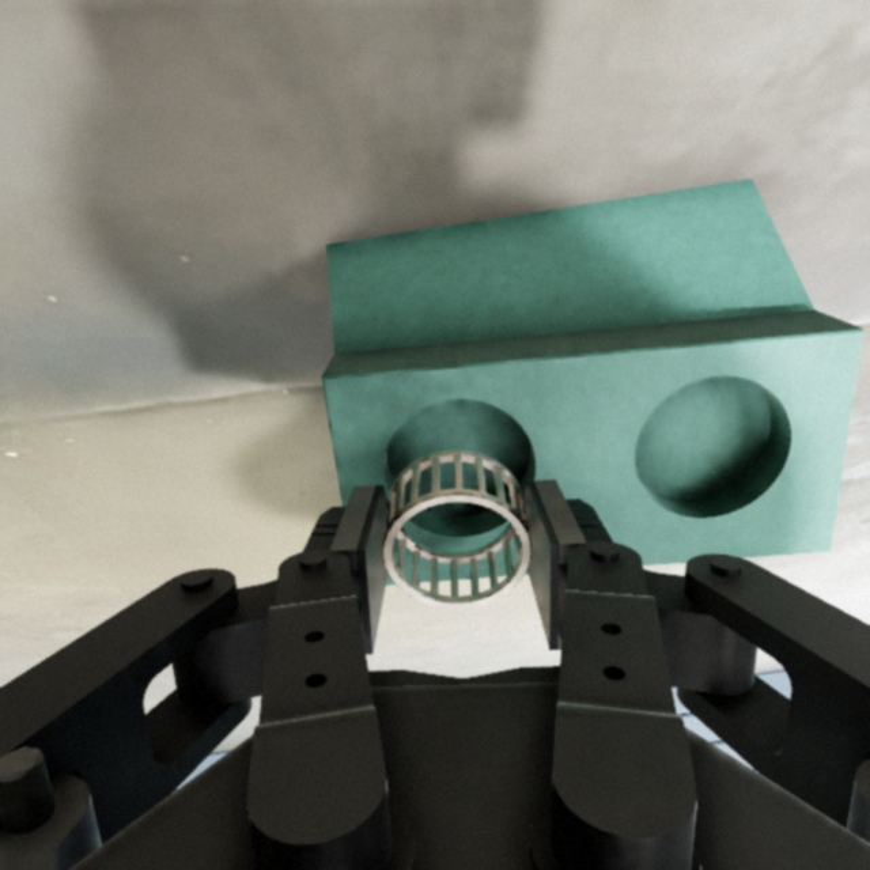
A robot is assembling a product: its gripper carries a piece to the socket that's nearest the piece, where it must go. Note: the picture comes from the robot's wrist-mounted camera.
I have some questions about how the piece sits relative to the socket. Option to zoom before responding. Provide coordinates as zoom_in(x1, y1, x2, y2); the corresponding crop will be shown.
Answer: zoom_in(310, 390, 590, 670)
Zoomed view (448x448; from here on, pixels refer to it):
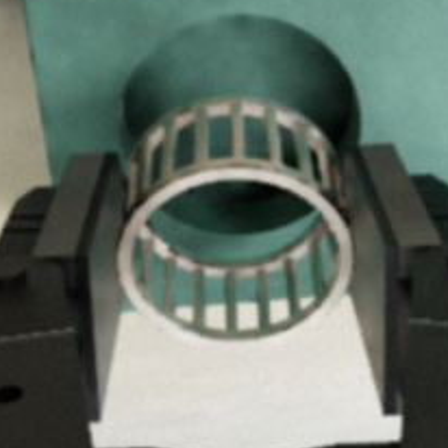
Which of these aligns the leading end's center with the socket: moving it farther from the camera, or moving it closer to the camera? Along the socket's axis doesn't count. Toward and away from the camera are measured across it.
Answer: Closer
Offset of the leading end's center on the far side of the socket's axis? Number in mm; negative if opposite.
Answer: 6.1
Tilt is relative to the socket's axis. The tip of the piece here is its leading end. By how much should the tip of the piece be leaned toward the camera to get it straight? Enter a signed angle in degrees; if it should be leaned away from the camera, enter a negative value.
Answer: -8°
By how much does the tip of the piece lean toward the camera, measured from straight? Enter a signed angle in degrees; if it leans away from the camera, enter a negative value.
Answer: 8°
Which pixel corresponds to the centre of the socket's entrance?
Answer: (239, 129)
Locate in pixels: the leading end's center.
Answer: (232, 186)
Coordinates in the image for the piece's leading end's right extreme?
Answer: (341, 180)
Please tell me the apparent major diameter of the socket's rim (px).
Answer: 243 px
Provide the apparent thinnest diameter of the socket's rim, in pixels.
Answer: 219 px
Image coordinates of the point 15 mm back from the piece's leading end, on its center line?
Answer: (234, 249)
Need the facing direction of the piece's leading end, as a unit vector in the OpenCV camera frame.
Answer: [0.00, -0.51, 0.86]
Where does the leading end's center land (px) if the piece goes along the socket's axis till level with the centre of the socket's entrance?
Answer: (231, 164)
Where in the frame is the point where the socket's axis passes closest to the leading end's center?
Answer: (240, 149)
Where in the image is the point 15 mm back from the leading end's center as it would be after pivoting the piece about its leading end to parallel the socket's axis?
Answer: (234, 237)
